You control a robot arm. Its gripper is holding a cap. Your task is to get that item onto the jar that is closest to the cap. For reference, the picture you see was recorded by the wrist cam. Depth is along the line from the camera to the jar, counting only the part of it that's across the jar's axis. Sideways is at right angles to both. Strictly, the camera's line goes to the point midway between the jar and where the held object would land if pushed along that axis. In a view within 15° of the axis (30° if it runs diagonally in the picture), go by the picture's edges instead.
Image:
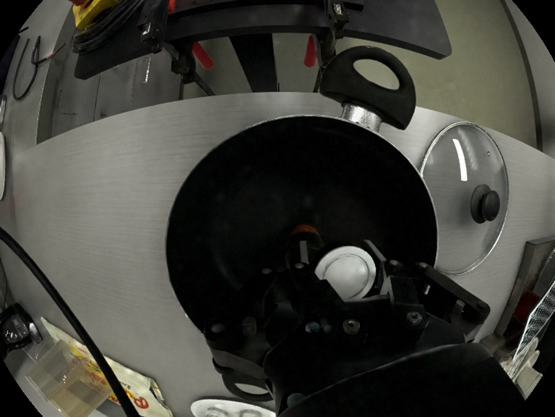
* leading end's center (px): (340, 268)
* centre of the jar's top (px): (309, 267)
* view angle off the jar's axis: 26 deg
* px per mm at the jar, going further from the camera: 1.1
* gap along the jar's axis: 3.58 cm
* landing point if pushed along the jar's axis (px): (329, 250)

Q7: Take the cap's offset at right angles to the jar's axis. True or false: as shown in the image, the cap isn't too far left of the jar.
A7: True

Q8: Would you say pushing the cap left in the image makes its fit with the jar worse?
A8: No

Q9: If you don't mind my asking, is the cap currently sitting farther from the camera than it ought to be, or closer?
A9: closer

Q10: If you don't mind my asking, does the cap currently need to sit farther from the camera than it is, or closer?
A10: farther
